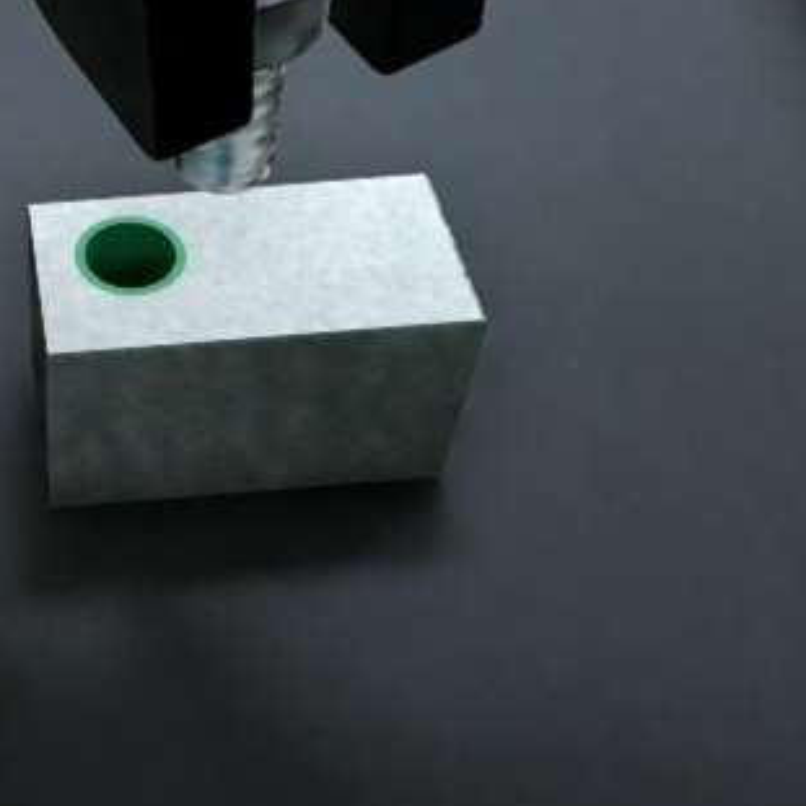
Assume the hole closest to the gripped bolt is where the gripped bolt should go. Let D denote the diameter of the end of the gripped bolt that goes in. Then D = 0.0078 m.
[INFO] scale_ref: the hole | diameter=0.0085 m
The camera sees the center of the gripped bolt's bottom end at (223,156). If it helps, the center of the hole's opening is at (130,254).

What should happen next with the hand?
Swing the gripped bolt's tail end 9° away from the viewer, pivoting on its bottom. Move the gripped bolt 7 mm to the left and 6 mm away from the viewer. Then push it straight in.
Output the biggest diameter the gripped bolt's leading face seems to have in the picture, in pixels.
100
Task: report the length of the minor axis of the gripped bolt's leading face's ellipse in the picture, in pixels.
77
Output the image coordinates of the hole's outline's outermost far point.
(133,222)
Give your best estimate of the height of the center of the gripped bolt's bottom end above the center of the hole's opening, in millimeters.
18
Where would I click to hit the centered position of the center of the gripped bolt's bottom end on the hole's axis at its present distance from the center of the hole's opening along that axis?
(136,104)
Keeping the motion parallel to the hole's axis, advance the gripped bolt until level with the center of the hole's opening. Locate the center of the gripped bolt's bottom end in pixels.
(208,306)
